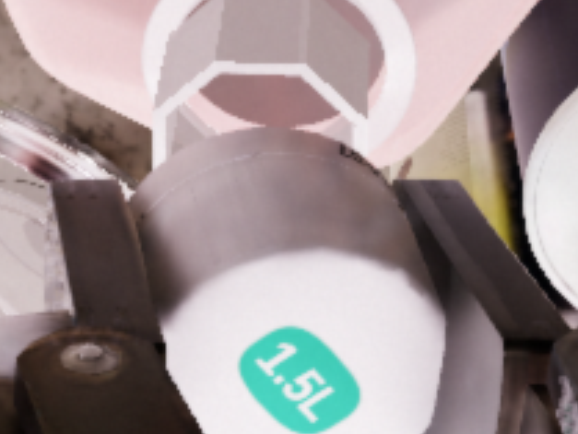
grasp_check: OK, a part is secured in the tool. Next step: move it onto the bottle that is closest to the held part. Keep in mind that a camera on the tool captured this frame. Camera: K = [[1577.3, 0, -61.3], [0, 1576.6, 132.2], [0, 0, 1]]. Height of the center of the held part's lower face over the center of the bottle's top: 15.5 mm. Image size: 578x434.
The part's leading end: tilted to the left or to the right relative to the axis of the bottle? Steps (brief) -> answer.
Leading end at [257, 253]
20 mm back along its center line: [294, 366]
If it were straight, that would be at [245, 378]
The difference has a component of 48.3 px to the right
At about 10.68 px/mm, that's 48.3 / 10.68 = 4.5 mm
Its back end leans asin(4.5 / 20) = 13° that way, so its leading end points to the left
Final answer: left
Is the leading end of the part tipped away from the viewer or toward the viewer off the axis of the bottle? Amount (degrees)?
5° away
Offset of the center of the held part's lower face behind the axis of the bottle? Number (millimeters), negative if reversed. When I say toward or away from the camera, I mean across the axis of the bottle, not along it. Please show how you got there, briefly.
Leading end at [257, 253], bottle at [257, 153]
Gap along the axis ≈ 15.5 mm
Pushed straight on, it lands at [265, 172]
Its miss has a component of 18.3 px away from the viewer
Scale that way ≈ 7.26 px/mm
Offset = 18.3 / 7.26 = 2.5 mm
Final answer: 2.5
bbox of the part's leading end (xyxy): [110, 125, 405, 371]
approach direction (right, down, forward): [0.22, -0.54, 0.81]
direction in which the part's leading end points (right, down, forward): [0.00, -0.47, 0.88]
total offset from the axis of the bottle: 2.7 mm
